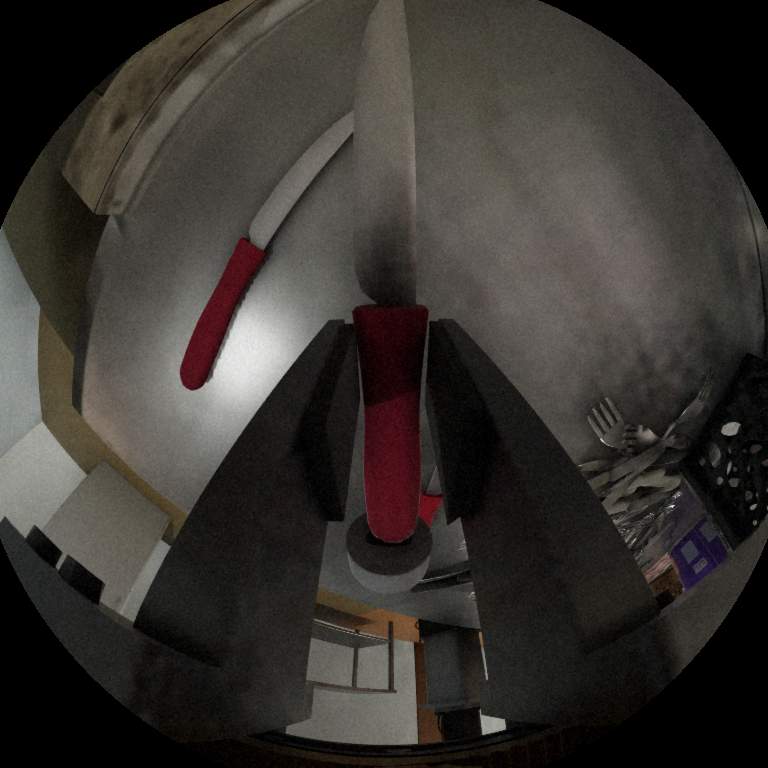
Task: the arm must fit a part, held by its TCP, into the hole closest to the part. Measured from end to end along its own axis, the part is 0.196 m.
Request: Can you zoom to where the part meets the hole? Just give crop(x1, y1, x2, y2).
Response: crop(270, 410, 490, 630)
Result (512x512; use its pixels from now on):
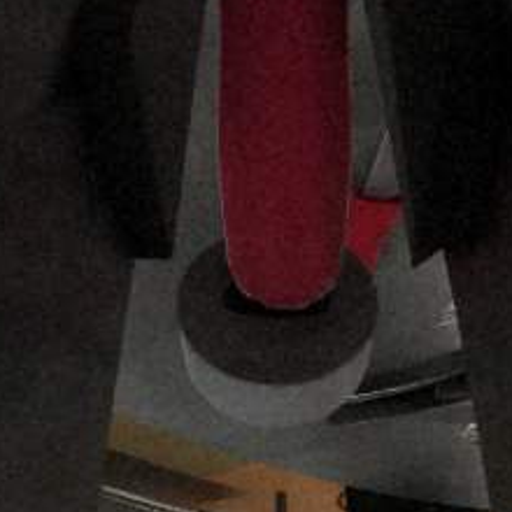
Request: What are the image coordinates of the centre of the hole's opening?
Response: x=277, y=298
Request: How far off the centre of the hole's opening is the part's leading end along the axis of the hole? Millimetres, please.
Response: 4.3 mm
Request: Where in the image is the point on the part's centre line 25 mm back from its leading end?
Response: x=285, y=226
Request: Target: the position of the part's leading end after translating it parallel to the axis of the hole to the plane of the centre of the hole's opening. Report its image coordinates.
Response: x=284, y=309
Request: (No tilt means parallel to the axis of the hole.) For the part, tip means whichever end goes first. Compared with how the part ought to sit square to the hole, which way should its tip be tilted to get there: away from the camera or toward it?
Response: Toward it
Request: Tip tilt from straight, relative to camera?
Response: 4° away from the camera.
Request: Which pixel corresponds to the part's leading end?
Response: x=285, y=298
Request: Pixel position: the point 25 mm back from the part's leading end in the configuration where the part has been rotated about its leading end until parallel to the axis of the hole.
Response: x=286, y=217
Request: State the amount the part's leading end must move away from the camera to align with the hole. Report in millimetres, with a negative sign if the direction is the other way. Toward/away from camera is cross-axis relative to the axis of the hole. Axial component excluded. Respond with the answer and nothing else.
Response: 2.7
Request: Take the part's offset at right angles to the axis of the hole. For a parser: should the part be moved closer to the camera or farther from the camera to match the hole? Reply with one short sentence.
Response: It should be moved farther from the camera.
